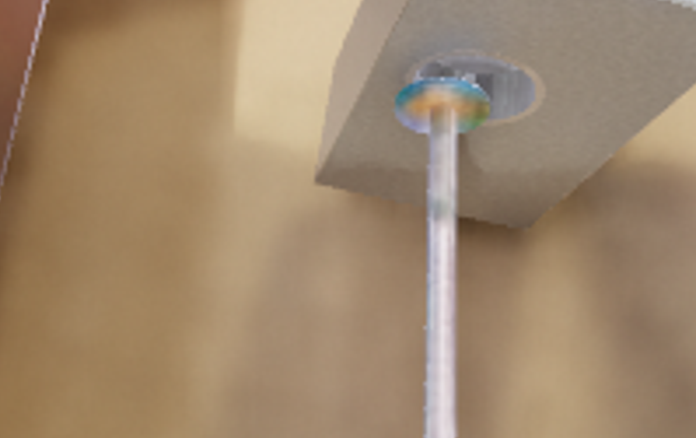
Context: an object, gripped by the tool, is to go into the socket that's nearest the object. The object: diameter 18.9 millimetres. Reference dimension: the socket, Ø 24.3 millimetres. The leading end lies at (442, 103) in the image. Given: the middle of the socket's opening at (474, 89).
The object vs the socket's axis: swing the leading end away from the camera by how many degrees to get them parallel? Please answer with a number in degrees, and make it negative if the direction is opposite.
-2
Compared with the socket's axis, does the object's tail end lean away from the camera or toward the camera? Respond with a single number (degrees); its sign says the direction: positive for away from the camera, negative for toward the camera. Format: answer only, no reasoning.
-2
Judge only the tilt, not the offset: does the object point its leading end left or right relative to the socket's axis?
left
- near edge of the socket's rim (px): (479, 55)
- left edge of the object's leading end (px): (393, 101)
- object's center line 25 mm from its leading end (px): (441, 219)
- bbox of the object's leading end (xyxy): [393, 76, 490, 127]
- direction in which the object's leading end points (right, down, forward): [-0.01, -0.88, 0.47]
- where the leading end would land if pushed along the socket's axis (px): (444, 88)
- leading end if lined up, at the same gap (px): (473, 105)
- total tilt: 5 degrees
